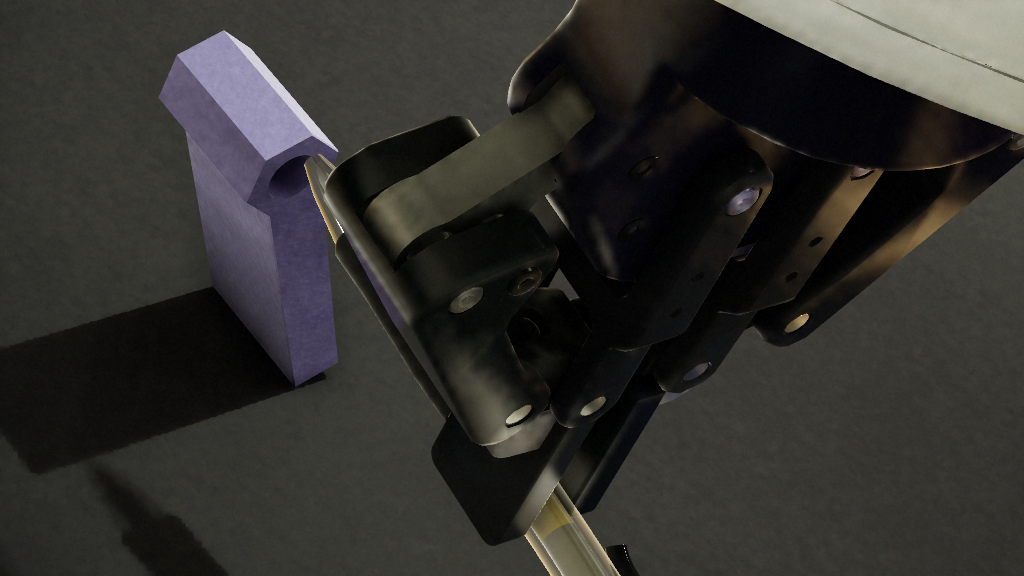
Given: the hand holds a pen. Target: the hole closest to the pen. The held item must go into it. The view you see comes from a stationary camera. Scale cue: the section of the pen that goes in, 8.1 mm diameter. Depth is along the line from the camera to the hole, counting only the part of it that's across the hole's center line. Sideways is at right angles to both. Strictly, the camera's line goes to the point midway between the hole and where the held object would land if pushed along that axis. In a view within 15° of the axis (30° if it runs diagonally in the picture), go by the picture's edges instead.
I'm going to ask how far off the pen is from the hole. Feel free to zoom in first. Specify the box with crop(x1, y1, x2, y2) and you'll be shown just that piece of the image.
crop(220, 60, 380, 220)
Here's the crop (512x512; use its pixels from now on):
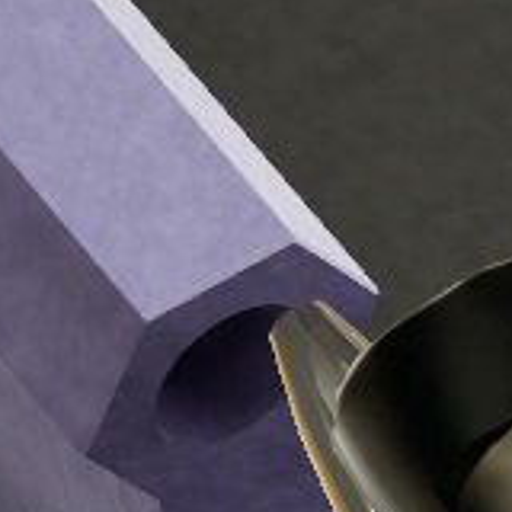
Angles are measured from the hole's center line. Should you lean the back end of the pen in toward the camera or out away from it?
toward
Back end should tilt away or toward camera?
toward
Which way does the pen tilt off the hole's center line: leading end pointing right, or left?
right
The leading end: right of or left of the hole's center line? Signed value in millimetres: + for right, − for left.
5
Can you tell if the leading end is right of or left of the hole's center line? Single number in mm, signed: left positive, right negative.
-5
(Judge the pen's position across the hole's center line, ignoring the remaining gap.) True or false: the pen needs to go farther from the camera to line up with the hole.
True
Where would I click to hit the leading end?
(297, 321)
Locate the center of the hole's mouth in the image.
(232, 375)
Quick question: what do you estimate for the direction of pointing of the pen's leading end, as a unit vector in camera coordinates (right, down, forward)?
[-0.52, -0.77, 0.38]
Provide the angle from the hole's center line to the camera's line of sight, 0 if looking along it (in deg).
56°
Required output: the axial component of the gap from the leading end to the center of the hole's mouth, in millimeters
1 mm
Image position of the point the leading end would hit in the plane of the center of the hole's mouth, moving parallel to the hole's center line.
(287, 309)
